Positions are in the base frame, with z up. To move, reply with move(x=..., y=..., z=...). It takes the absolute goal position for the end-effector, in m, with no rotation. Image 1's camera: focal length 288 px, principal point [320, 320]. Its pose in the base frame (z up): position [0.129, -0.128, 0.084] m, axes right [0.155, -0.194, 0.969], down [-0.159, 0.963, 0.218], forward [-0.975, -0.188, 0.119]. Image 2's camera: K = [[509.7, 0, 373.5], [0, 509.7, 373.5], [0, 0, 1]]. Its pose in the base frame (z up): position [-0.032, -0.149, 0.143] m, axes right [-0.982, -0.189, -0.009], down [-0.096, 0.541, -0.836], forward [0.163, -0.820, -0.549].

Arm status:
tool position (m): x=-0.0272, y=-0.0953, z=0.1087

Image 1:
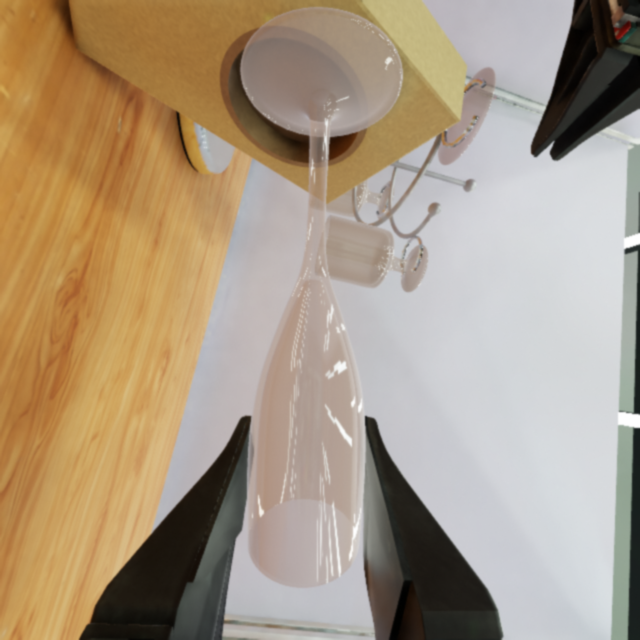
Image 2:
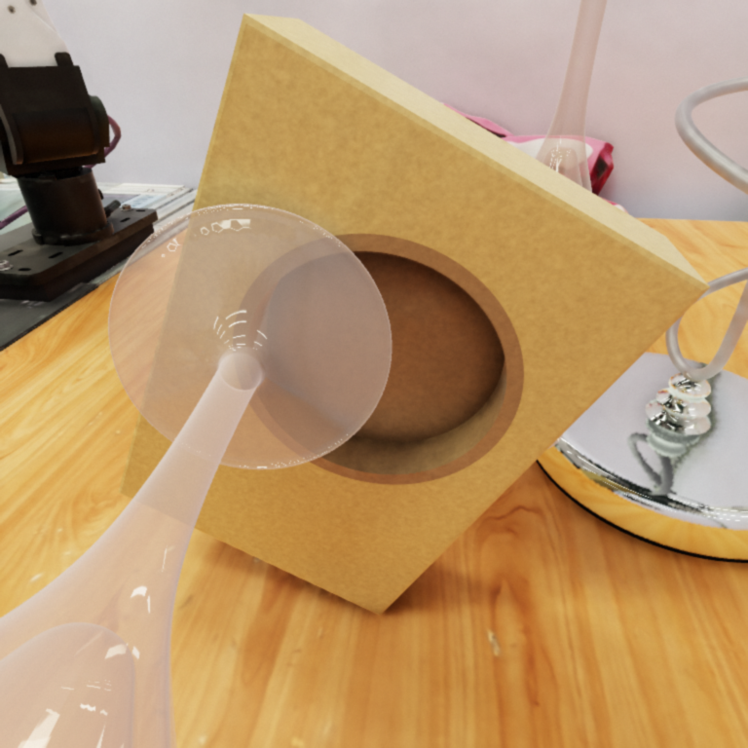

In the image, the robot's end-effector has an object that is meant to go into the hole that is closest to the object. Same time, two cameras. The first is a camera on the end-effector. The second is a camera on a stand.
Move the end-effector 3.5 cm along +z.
move(x=-0.0272, y=-0.0953, z=0.1437)
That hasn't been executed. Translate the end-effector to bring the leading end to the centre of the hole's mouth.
move(x=-0.0557, y=-0.1049, z=0.0965)
